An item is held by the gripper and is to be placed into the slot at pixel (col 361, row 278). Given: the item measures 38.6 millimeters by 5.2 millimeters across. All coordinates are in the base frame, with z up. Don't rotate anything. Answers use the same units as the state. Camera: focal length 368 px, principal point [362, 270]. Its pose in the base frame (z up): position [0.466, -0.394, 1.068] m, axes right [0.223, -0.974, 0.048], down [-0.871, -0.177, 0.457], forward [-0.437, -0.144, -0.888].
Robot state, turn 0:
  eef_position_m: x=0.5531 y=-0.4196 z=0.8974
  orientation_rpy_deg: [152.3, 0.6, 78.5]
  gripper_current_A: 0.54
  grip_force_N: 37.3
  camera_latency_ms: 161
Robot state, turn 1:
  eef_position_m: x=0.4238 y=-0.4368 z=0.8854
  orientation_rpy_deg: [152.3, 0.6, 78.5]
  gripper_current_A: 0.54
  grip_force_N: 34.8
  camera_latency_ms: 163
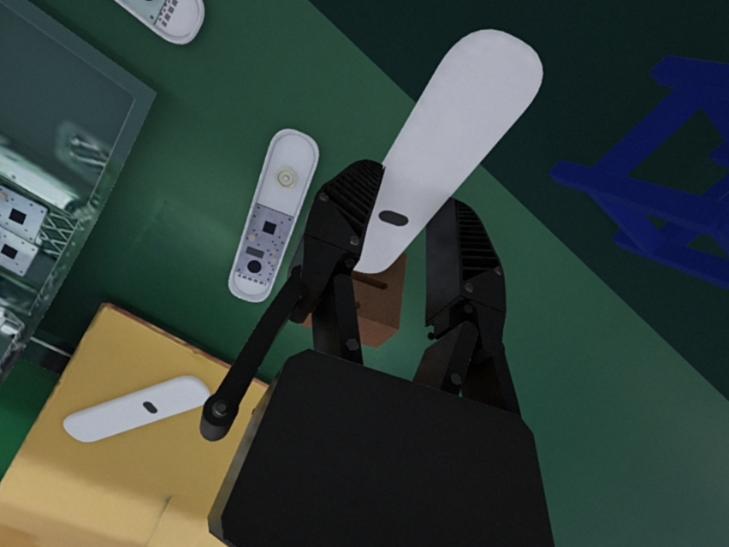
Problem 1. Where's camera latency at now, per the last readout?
163 ms
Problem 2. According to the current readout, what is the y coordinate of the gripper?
-0.4368 m
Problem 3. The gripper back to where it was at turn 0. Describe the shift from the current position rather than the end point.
x=0.1293 y=0.0172 z=0.0120
